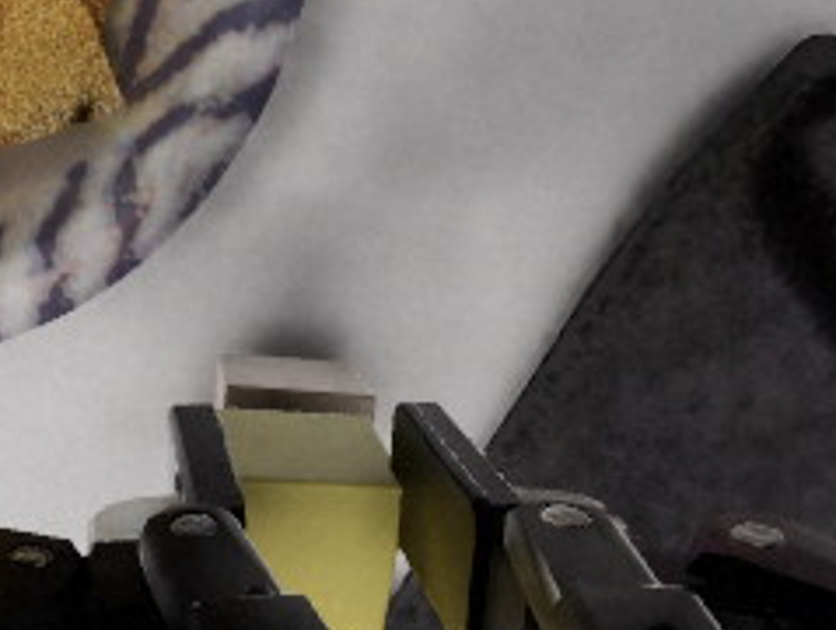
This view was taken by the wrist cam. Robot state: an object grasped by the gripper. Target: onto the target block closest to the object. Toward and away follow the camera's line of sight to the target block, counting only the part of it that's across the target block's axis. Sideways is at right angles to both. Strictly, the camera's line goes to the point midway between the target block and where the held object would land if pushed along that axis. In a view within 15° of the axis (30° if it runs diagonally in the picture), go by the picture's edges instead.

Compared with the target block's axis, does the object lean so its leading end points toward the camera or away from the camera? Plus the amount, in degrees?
Toward, 8.1 degrees
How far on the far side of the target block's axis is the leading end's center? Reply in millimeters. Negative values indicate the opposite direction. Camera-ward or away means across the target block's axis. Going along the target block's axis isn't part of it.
3.0
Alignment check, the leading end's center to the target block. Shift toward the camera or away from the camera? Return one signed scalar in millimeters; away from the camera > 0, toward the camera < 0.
-3.0
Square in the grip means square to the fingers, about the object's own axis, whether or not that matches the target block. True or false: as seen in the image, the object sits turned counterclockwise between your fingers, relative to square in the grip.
False
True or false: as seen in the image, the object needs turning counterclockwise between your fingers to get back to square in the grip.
True
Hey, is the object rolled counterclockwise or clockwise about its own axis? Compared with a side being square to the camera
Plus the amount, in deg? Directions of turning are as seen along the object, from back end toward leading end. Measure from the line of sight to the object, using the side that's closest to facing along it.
Clockwise, 26.4 degrees
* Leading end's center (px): (273, 487)
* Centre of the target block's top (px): (295, 449)
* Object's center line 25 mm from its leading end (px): (301, 557)
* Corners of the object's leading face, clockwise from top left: (197, 405), (369, 414), (345, 564), (181, 556)
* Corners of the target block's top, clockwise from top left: (225, 383), (378, 395), (363, 513), (213, 501)
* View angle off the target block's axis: 18.2 degrees
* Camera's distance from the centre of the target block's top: 20.4 cm
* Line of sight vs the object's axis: 27.6 degrees
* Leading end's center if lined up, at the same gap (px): (299, 458)
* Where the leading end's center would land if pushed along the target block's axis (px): (269, 477)
